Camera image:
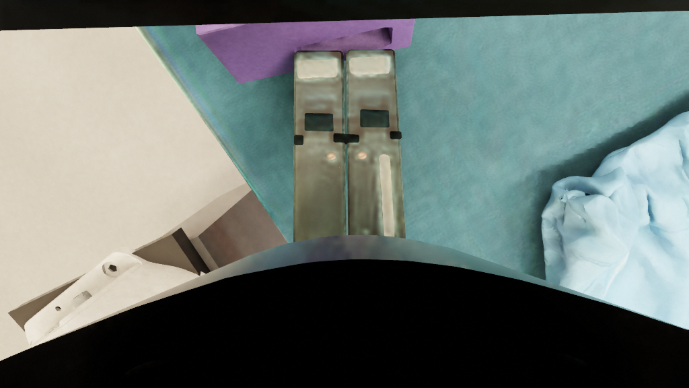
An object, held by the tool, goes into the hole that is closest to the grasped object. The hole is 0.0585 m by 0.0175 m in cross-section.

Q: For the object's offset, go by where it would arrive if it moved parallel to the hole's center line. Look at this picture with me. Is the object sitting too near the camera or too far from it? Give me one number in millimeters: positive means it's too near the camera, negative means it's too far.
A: +2.5 mm
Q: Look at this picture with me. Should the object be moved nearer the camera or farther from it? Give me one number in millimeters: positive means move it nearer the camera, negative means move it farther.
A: -2.5 mm
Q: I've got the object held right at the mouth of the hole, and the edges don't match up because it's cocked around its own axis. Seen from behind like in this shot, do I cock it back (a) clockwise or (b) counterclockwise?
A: b
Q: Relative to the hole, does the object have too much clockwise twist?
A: Yes.
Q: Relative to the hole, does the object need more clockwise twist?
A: No.
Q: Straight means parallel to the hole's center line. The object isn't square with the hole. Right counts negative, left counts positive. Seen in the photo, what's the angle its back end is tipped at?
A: 9°
